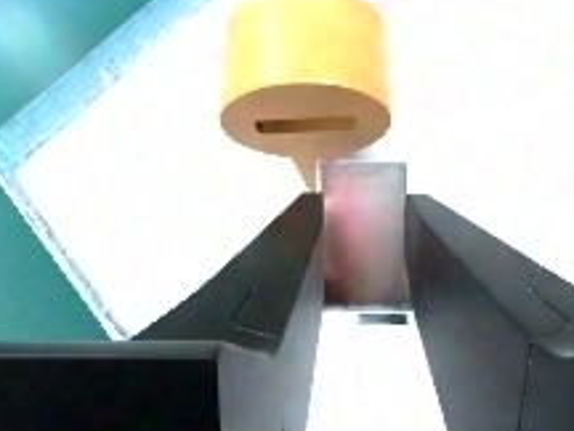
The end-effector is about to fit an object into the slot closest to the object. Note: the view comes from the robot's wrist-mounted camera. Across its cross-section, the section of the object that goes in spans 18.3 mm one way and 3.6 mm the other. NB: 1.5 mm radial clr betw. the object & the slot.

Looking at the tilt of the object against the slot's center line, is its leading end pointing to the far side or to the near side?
Near side

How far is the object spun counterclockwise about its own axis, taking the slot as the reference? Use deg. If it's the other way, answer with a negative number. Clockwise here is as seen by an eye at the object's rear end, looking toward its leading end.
-5
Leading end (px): (360, 162)
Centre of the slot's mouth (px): (306, 125)
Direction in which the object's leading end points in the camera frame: [0.00, -0.91, 0.41]
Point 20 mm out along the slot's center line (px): (305, 220)
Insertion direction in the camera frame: [-0.01, -0.87, 0.49]
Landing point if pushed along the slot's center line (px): (359, 130)
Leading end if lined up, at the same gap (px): (305, 158)
